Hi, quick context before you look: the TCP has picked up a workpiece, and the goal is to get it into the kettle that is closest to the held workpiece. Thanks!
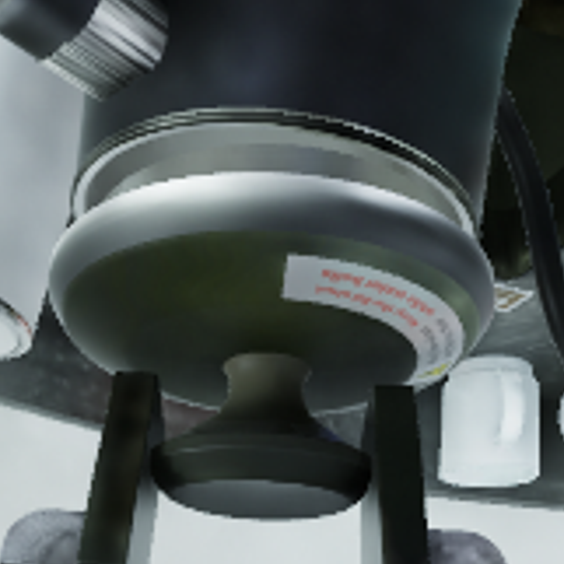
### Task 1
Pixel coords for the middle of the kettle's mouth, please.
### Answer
[271, 245]
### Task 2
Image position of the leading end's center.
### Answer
[273, 255]
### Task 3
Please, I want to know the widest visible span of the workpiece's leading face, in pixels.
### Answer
362 px
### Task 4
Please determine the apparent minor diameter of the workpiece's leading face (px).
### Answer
190 px
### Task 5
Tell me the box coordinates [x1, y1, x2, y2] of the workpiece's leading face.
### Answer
[92, 141, 454, 333]
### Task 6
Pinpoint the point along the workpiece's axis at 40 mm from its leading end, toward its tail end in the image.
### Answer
[262, 459]
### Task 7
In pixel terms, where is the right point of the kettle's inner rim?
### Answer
[460, 266]
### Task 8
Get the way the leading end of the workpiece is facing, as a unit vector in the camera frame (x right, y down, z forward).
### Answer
[0.07, -0.74, 0.67]
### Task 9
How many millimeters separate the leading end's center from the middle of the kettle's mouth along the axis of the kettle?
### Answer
4 mm
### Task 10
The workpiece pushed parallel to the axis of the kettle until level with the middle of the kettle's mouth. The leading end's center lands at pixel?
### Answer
[275, 237]
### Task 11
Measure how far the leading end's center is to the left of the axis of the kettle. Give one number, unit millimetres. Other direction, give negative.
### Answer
-1
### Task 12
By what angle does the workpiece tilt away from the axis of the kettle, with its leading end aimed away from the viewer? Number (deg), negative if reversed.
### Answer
+3
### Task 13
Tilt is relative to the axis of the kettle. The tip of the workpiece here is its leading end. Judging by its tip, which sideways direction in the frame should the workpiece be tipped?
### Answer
Right
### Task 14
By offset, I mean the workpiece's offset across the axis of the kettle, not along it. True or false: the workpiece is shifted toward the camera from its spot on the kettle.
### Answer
True
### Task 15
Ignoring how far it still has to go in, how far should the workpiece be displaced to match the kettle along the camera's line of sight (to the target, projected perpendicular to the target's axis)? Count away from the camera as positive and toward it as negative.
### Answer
+4 mm
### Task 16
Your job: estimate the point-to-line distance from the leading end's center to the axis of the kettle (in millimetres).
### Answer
4 mm
